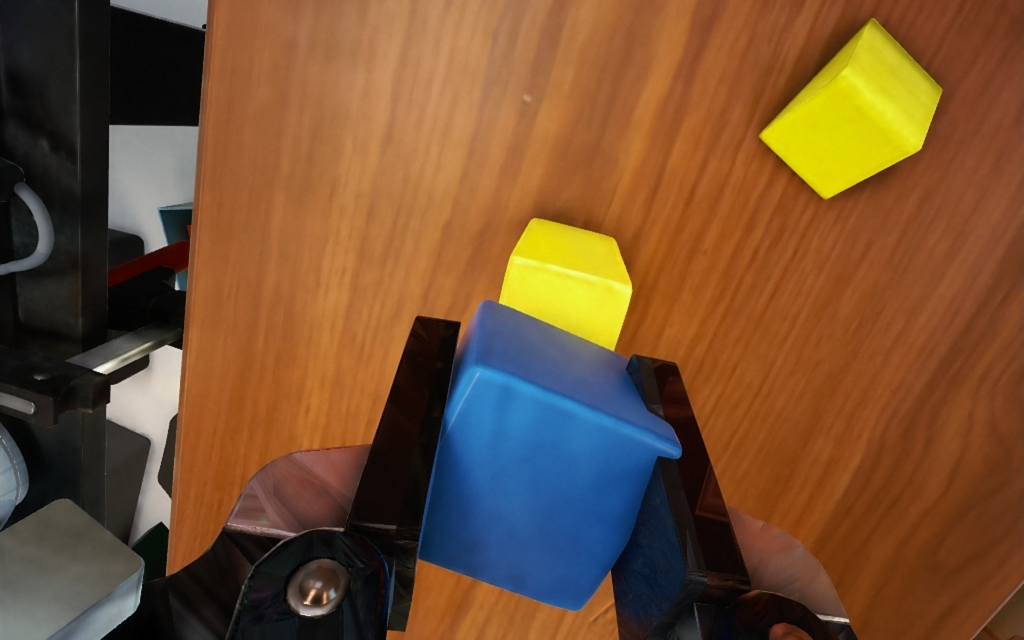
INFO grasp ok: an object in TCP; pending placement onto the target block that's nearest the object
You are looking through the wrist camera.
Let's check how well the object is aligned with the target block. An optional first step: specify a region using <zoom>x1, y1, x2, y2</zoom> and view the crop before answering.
<zoom>310, 160, 730, 580</zoom>
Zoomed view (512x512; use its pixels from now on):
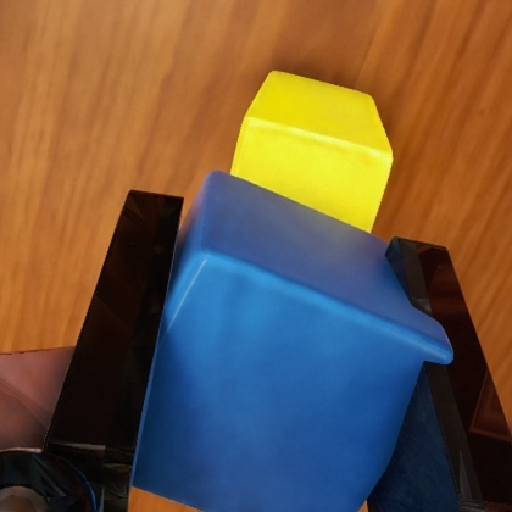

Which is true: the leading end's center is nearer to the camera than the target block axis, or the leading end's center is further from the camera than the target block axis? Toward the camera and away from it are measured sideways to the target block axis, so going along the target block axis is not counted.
Further

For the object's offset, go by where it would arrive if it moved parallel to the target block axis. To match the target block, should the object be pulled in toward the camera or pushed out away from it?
Pulled in

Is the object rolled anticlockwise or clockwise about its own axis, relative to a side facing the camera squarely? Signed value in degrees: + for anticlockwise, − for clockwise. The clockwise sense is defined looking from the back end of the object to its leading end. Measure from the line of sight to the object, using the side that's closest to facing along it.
-29

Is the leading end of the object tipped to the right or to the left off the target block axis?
Left

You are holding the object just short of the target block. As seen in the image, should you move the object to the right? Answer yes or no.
Yes

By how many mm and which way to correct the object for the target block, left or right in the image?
4.4 mm right

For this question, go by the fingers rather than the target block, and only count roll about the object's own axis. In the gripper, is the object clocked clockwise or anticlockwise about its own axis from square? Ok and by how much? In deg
Clockwise, 13°

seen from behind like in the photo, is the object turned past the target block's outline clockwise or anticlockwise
clockwise

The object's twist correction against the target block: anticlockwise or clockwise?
The twist correction is anticlockwise.

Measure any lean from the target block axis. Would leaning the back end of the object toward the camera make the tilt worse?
Yes

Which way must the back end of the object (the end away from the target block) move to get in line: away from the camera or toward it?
Away from the camera

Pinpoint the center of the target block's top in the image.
(299, 206)

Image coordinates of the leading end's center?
(259, 287)

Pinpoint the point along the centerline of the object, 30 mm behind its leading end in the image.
(268, 413)

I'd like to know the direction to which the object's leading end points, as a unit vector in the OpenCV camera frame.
[-0.01, -0.31, 0.95]

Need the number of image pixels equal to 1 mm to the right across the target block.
5.3

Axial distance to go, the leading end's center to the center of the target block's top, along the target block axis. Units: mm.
27.5 mm

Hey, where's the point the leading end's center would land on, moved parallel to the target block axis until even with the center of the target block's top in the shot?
(274, 220)
